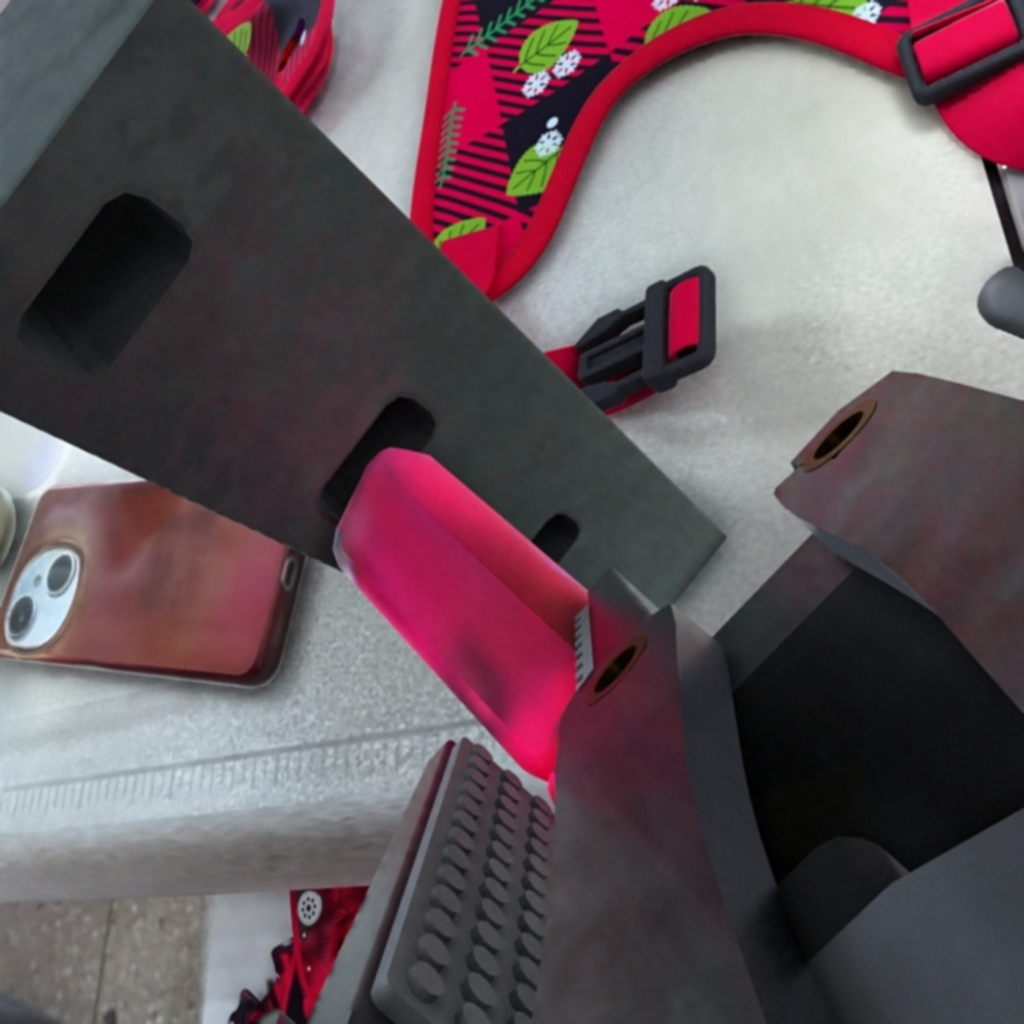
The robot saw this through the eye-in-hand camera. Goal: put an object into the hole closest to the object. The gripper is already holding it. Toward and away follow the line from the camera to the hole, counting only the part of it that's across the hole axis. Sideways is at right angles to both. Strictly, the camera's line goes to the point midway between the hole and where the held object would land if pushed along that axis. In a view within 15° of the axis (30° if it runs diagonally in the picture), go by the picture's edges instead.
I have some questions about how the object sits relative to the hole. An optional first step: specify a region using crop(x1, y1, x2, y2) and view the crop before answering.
crop(100, 320, 620, 840)
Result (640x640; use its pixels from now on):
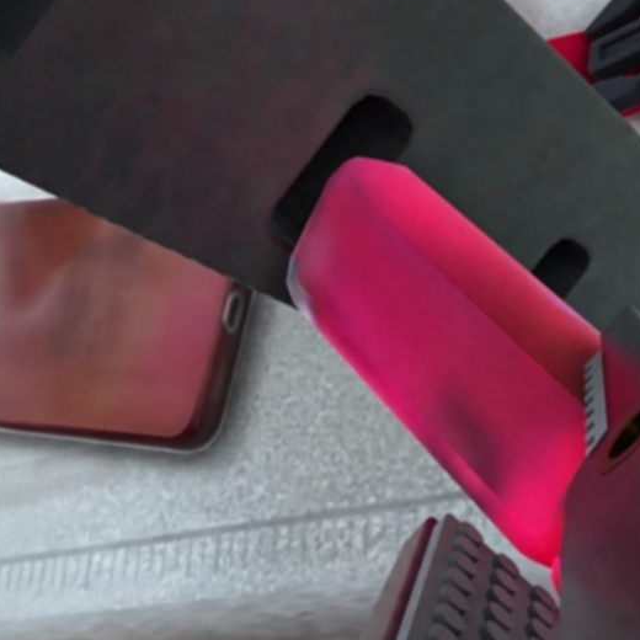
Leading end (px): [333, 218]
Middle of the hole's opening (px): [342, 174]
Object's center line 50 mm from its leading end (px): [559, 438]
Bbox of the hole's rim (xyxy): [269, 94, 412, 250]
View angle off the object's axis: 45.4°
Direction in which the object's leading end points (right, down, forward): [-0.60, -0.51, 0.61]
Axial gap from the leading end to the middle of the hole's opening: 5 mm
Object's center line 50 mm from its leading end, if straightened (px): [557, 436]
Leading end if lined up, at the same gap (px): [362, 193]
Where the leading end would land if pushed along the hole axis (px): [314, 199]
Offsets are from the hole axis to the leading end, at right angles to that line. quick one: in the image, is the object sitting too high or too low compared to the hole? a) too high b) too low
b
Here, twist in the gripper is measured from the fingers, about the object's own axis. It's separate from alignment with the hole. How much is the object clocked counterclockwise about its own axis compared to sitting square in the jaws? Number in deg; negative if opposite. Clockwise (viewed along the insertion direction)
14.0
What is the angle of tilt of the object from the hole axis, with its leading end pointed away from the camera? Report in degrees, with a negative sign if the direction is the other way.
-0.8
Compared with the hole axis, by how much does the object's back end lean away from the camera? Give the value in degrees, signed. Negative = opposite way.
0.8
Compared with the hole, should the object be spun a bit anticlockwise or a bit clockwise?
clockwise
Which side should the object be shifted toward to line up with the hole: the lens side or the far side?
the far side
